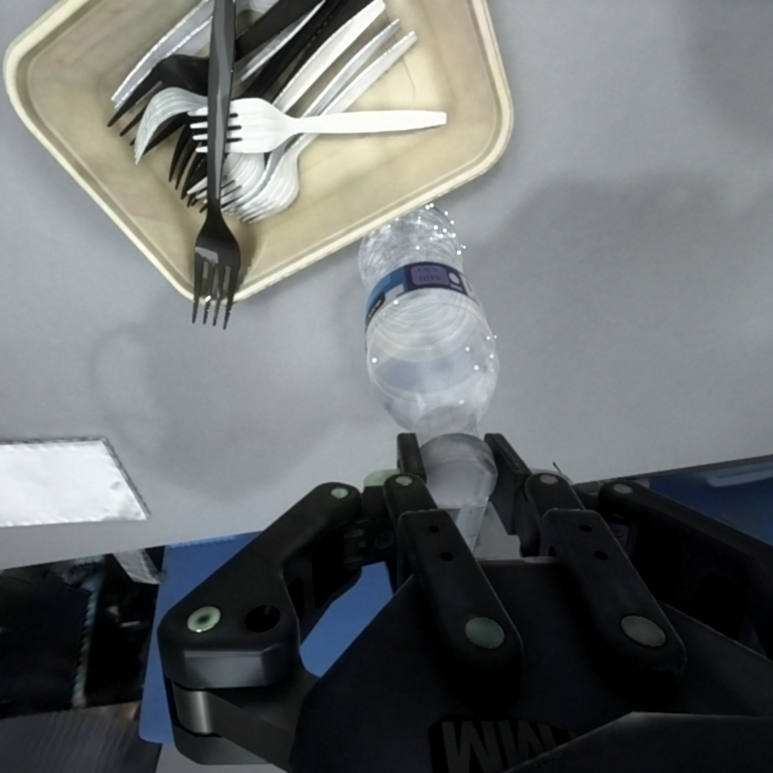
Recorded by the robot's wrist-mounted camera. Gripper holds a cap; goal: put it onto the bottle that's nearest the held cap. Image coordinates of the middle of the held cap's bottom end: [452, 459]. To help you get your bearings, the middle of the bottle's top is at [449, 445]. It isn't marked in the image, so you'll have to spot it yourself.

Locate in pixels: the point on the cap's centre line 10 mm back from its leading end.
[456, 480]
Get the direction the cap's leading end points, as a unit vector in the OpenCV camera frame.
[-0.03, -0.64, 0.77]
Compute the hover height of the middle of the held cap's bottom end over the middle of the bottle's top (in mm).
5.1 mm
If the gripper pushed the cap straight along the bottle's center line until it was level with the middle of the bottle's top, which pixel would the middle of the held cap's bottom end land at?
[449, 449]
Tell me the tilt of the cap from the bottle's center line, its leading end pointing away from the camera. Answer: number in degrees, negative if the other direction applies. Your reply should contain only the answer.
1
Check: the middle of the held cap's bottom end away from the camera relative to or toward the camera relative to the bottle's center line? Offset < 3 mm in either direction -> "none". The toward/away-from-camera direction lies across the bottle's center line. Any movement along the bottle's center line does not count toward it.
none
